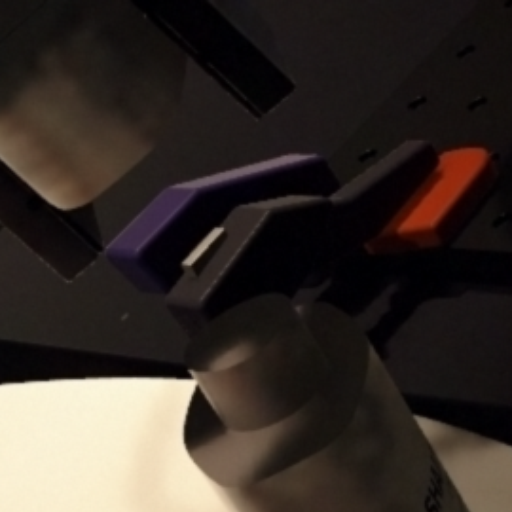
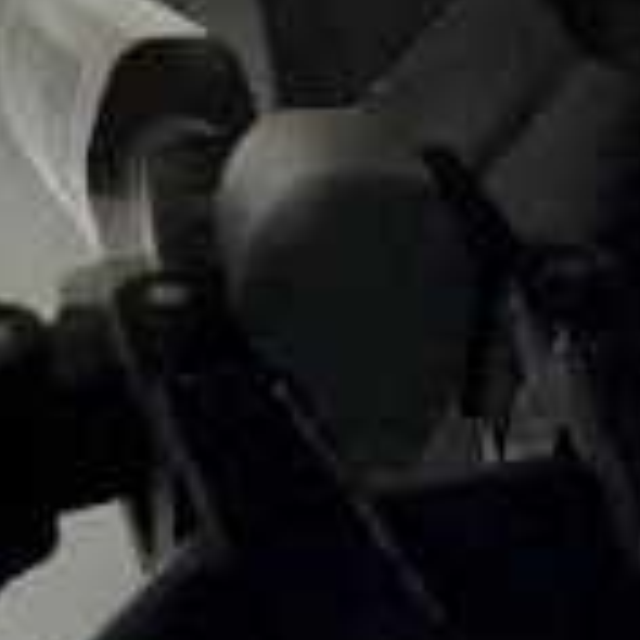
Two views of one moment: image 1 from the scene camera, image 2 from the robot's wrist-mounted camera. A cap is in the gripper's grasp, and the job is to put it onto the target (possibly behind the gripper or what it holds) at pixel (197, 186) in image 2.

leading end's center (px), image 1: (104, 96)
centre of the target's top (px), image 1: (236, 331)
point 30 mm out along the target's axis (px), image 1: (133, 172)
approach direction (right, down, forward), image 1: [0.52, 0.75, 0.41]
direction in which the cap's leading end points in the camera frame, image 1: [0.67, 0.57, 0.47]
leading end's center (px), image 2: (313, 271)
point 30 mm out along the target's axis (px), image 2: (264, 247)
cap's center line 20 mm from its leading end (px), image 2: (345, 352)
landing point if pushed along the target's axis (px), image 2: (211, 181)
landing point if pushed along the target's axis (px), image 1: (249, 323)
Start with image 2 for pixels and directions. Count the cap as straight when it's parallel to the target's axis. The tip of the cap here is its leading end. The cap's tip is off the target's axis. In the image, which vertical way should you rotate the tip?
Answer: Down
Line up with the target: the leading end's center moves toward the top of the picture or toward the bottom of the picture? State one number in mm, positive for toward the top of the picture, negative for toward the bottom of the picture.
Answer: -0.6
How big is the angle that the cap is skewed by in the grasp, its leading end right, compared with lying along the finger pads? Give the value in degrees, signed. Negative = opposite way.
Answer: 0
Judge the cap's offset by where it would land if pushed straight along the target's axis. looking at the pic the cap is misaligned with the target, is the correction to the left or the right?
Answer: to the left
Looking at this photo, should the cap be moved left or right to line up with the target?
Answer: It should be moved left.
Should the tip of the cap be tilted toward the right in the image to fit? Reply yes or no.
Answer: no
